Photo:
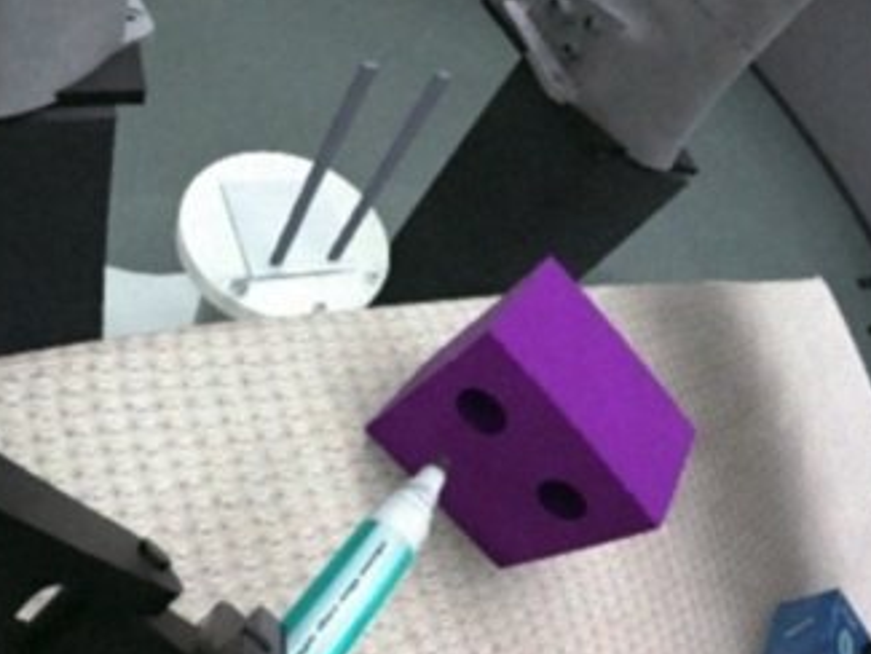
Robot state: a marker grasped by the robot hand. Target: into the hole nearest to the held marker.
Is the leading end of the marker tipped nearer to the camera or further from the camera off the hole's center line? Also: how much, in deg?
further, 10°

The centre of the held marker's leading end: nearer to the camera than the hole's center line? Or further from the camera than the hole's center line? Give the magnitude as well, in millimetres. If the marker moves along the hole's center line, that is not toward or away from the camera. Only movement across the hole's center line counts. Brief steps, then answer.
Leading end at [445, 458], hole at [481, 412]
Gap along the axis ≈ 26.2 mm
Pushed straight in, it lands at [487, 403]
Its miss has a component of 10.3 px nearer to the camera
Scale that way ≈ 2.05 px/mm
Offset = 10.3 / 2.05 = 5.0 mm
Answer: nearer, 5.0 mm

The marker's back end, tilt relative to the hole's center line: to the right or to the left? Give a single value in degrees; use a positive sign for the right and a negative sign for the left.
2

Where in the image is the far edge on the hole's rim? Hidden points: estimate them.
[469, 426]

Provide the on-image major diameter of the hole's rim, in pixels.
59 px

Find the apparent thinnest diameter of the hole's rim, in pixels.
38 px

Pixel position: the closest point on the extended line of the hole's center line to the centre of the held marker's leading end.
[439, 466]
